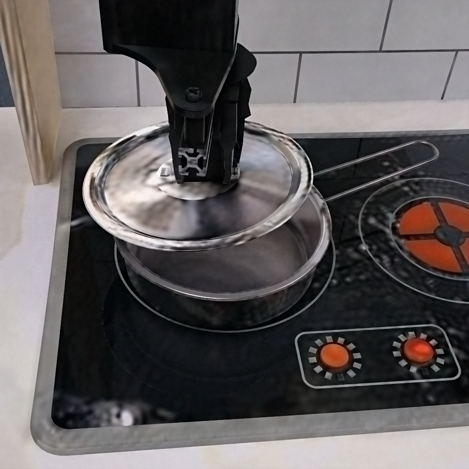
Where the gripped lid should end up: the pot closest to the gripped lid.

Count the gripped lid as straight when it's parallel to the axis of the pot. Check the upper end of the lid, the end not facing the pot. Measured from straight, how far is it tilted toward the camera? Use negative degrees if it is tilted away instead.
-4°
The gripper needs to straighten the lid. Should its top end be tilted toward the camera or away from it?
toward
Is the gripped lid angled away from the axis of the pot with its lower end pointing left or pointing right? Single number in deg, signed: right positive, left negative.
+5
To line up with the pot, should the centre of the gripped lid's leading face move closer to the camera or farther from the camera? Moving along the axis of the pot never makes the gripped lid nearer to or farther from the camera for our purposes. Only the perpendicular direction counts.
closer
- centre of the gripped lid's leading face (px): [198, 180]
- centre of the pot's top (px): [222, 214]
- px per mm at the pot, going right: 2.2
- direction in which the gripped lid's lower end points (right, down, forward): [0.05, 0.76, 0.65]
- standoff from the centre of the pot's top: 15 mm
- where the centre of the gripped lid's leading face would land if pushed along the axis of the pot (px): [197, 206]
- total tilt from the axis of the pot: 6°
